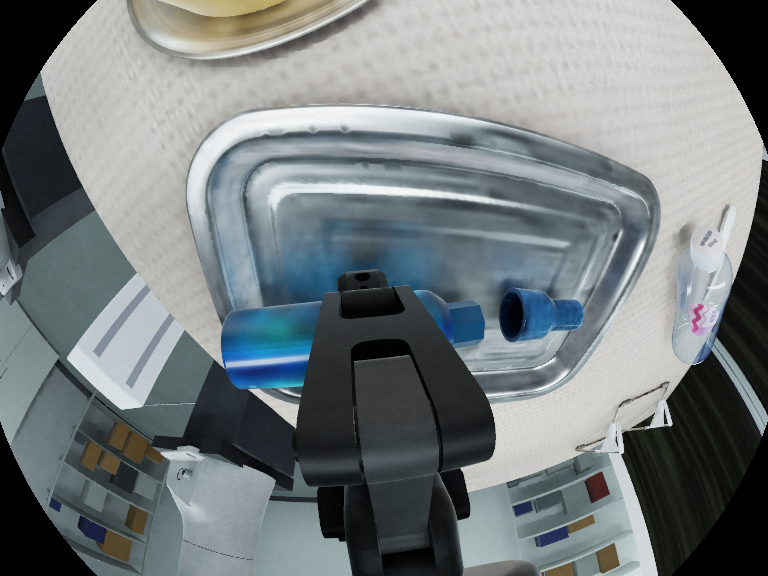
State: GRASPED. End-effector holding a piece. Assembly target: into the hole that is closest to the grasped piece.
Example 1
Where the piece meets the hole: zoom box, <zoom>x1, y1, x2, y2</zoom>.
<zoom>430, 260, 560, 390</zoom>
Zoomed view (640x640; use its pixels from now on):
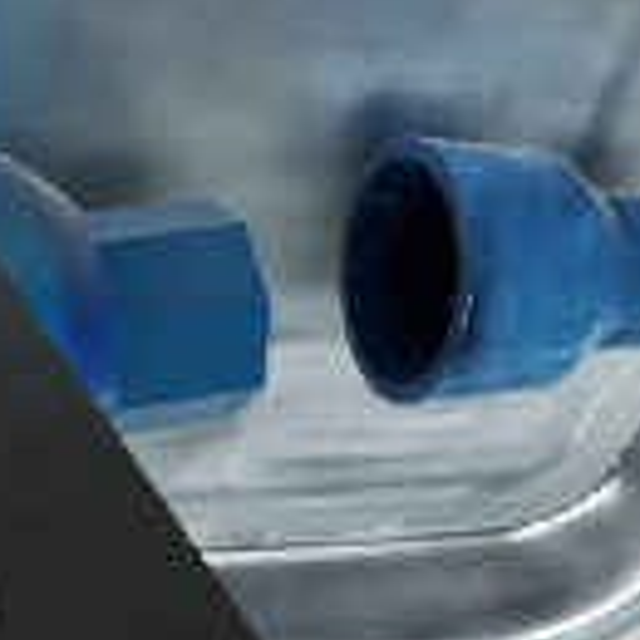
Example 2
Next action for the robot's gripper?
Tilt the piece's rear end 9° toward the top of the picture and 3° to the far side, pivoting on its leading end. Move the piece 3.7 mm toward the top of the picture and 4.3 mm to the near side. Then guide it straight in.
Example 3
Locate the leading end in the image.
(222, 306)
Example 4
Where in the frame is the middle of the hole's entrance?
(398, 271)
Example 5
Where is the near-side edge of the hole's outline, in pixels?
(458, 270)
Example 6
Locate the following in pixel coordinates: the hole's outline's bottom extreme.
(396, 387)
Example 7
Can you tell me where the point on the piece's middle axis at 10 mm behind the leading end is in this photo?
(136, 320)
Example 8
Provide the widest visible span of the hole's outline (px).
229
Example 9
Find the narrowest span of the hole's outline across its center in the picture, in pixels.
109
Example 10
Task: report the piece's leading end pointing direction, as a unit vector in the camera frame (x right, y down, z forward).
[0.99, -0.11, 0.13]
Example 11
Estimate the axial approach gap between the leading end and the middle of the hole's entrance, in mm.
19.2
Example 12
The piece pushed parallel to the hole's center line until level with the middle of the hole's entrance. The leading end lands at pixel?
(379, 305)
